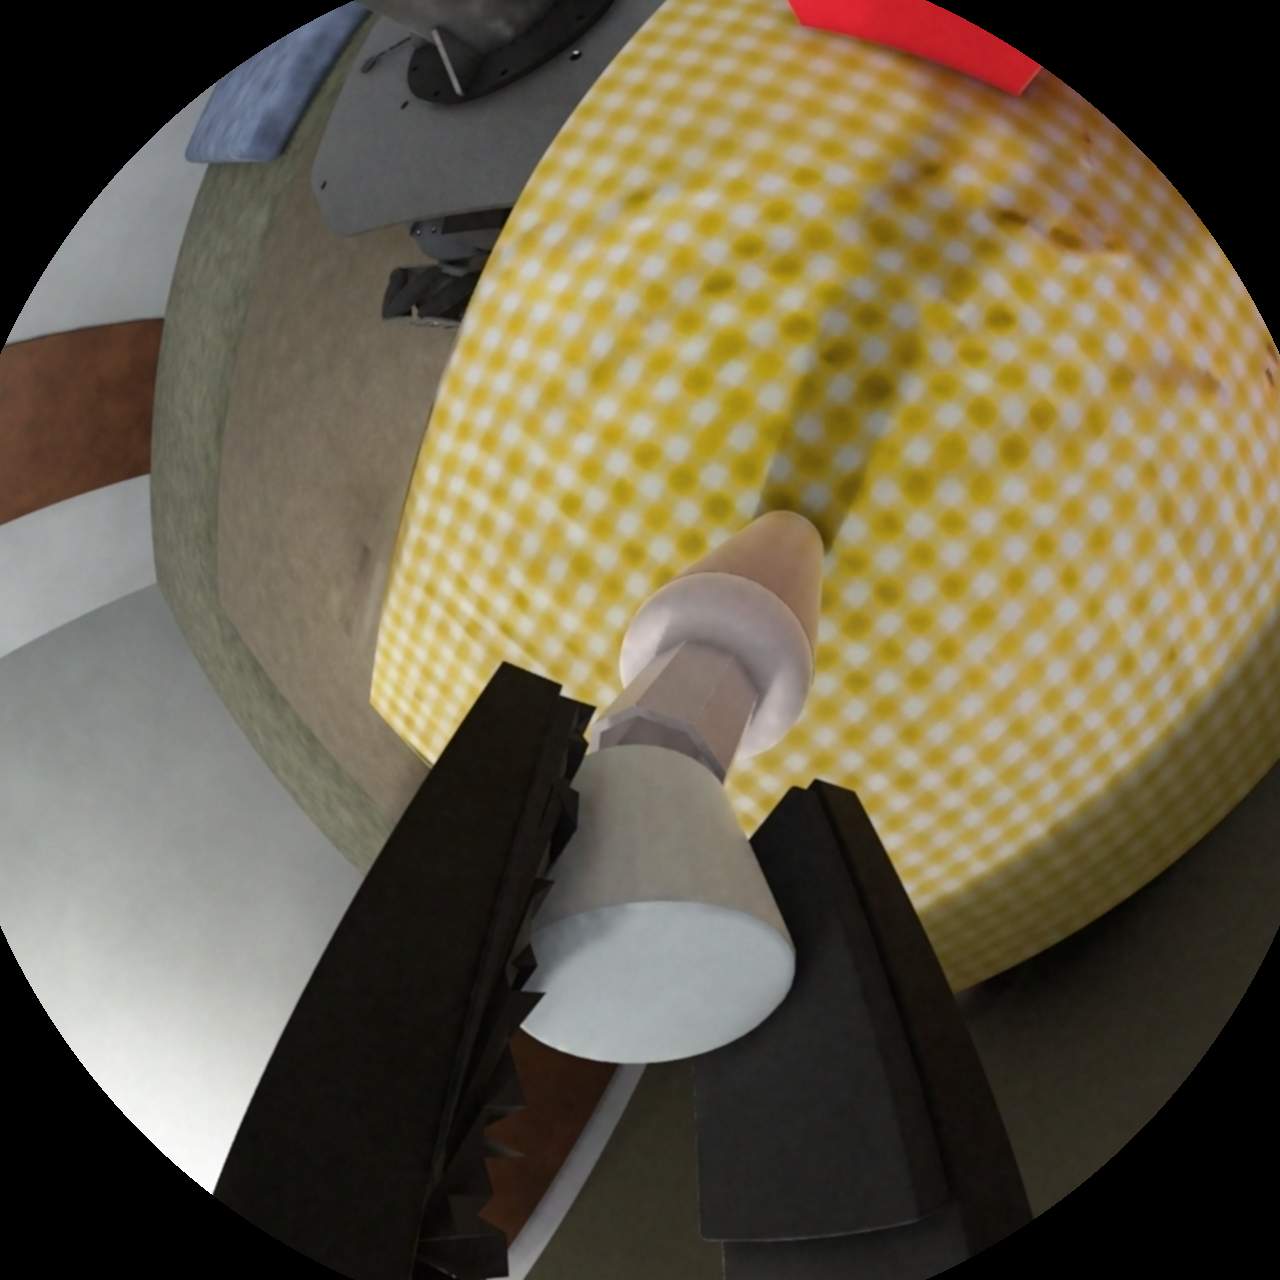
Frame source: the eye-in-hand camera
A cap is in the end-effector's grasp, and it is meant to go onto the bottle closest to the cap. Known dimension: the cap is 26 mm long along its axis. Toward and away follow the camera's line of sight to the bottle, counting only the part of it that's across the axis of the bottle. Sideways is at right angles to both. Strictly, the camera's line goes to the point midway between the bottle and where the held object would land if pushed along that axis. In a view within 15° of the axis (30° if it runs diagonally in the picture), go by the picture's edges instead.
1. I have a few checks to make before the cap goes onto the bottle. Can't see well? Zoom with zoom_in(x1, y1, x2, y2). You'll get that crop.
zoom_in(360, 560, 830, 1030)
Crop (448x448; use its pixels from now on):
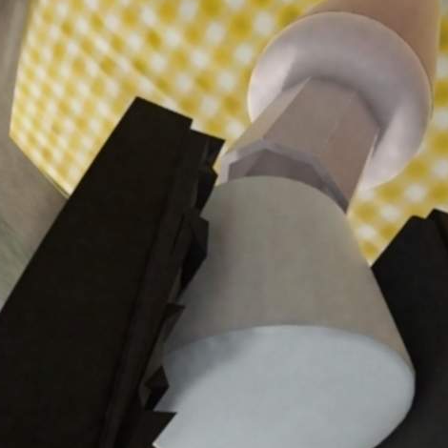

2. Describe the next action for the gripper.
Tilt the cap's tail end 19° left and 21° away from the camera, pivoting on its leading end. Move the cap 0.2 cm left and 0.3 cm toward the camera. Then push it straight on.
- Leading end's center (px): (260, 261)
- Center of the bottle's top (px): (277, 202)
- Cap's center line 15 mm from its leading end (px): (267, 340)
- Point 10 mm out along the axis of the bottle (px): (248, 248)
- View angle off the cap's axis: 36°
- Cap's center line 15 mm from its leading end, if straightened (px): (207, 346)
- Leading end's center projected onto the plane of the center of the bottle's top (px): (283, 222)
